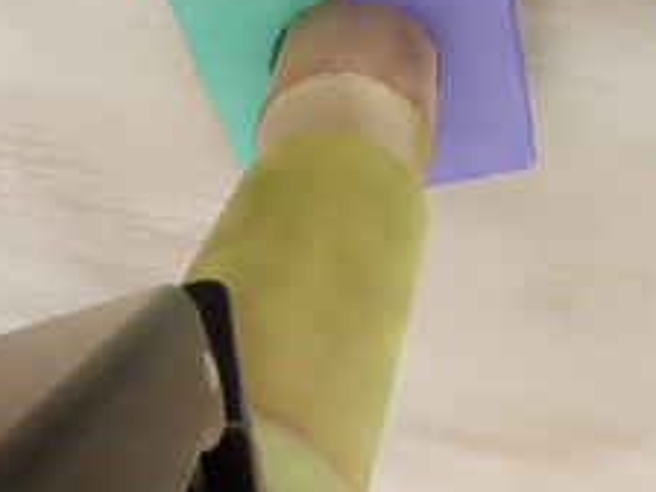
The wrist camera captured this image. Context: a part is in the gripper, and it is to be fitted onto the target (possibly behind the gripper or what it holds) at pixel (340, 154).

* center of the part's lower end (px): (332, 214)
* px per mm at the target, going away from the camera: 3.9
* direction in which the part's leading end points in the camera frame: [0.27, -0.58, 0.77]
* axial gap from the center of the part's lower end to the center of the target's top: 24.7 mm
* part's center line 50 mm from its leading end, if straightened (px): (297, 404)
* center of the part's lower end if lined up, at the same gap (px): (327, 222)
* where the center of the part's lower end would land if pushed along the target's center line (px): (345, 146)

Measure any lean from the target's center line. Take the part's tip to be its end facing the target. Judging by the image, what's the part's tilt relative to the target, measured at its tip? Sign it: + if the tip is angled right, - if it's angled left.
7°

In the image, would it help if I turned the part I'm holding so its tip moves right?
No

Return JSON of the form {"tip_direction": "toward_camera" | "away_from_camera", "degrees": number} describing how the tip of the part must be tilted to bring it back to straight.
{"tip_direction": "toward_camera", "degrees": 4}

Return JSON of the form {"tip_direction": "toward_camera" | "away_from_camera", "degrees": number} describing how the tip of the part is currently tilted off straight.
{"tip_direction": "away_from_camera", "degrees": 4}

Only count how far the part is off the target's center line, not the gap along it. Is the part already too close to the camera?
Yes

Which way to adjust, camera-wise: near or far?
Far.
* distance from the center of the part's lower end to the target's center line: 2.2 mm
